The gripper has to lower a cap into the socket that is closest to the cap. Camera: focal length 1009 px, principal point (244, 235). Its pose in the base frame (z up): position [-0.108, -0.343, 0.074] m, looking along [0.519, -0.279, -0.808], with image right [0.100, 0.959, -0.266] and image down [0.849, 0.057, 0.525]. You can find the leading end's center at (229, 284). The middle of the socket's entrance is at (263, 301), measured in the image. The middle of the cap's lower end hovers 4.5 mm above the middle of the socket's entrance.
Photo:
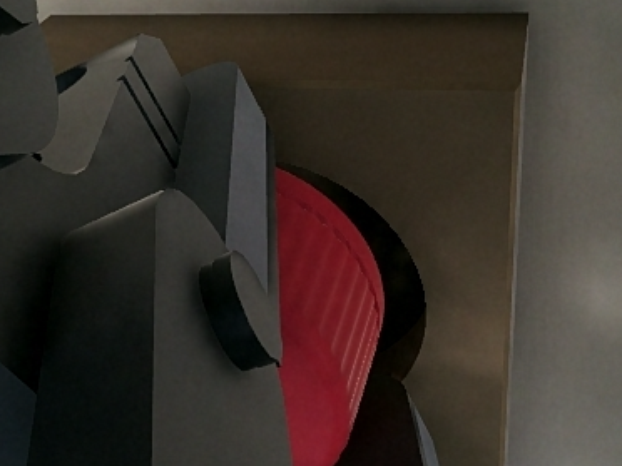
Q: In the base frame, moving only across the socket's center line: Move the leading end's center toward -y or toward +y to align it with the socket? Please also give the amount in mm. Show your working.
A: Move to the right ≈ 3.6 mm, along [0.43, 0.90, 0.00]
Move away from the viewer ≈ 3.8 mm, along [0.90, -0.43, 0.00]
y: 3.6 × 0.9 + 3.8 × -0.43 = 1.6 mm
Answer: +y, 1.6 mm

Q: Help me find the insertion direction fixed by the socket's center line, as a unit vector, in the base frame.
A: [0.00, 0.00, -1.00]

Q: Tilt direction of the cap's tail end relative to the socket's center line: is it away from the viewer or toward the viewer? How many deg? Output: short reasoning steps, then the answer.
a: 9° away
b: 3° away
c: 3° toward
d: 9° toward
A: If it were straight, the cap would be seen about 39° from end-on
It's seen about 42° from end-on
Its tail end leans 42 - 39 = 3° away from the viewer, so its leading end points toward the viewer
Answer: b

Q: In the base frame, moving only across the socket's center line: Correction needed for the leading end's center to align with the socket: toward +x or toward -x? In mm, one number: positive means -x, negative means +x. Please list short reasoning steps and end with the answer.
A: Move to the right ≈ 3.6 mm, along [0.43, 0.90, 0.00]
Move away from the viewer ≈ 3.8 mm, along [0.90, -0.43, 0.00]
x: 3.6 × 0.43 + 3.8 × 0.9 = 5.0 mm
Answer: -5.0

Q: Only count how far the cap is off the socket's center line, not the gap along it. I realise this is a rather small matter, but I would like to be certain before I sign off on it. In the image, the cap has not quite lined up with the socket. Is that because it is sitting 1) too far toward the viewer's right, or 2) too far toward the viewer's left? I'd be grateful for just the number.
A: 2

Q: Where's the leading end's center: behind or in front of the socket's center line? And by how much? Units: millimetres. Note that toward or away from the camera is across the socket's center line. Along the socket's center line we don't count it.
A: in front, 3.8 mm

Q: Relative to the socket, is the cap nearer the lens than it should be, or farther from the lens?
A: Nearer

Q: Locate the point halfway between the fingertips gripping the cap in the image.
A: (231, 335)

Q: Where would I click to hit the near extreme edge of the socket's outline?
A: (323, 176)

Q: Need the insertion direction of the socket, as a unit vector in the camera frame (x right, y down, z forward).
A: [0.27, -0.53, 0.81]

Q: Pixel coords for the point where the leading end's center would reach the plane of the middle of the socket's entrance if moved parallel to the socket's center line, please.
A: (242, 258)
